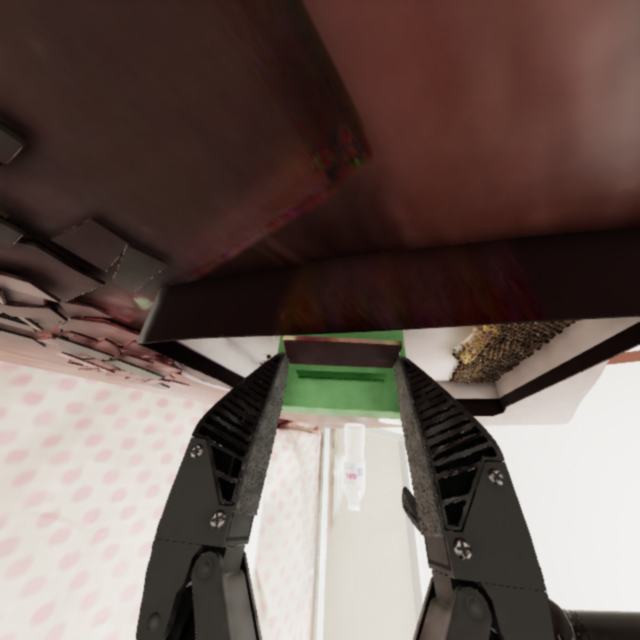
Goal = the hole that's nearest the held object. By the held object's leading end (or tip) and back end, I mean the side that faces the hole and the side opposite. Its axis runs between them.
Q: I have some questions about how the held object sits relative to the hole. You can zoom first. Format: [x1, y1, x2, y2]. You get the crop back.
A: [250, 260, 410, 420]
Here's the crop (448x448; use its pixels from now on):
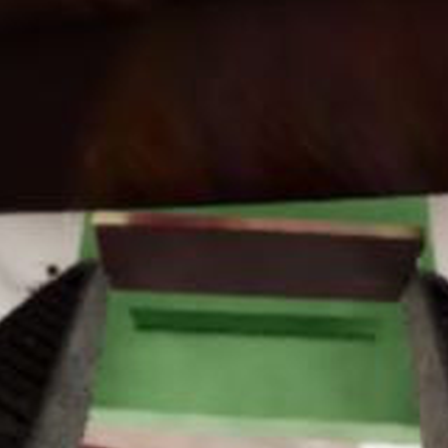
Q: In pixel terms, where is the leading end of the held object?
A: [251, 293]
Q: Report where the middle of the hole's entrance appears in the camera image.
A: [252, 324]
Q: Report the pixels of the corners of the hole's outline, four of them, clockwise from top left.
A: [127, 308], [383, 318], [385, 341], [124, 329]
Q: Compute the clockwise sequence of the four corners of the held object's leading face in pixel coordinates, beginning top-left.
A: [113, 280], [396, 295], [397, 306], [111, 290]
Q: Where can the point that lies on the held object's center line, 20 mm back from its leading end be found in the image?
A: [253, 236]
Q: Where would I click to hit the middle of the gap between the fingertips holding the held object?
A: [254, 252]
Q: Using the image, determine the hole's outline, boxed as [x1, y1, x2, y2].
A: [124, 308, 385, 341]
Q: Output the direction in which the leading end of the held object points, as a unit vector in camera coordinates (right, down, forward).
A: [0.05, 0.65, 0.76]
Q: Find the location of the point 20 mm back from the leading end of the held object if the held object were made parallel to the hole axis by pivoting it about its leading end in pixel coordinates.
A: [250, 254]
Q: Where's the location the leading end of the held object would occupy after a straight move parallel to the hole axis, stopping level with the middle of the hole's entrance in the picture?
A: [252, 333]
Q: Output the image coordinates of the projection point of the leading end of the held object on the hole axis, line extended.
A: [251, 282]
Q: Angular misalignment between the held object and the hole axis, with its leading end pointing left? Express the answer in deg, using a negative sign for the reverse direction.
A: +1
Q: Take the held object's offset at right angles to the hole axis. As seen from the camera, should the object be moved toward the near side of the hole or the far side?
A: far
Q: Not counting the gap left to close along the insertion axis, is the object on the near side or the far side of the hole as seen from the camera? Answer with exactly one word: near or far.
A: near
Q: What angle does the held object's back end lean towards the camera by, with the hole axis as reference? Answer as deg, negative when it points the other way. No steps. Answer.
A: -10
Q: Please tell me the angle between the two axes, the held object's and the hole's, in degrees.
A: 10°
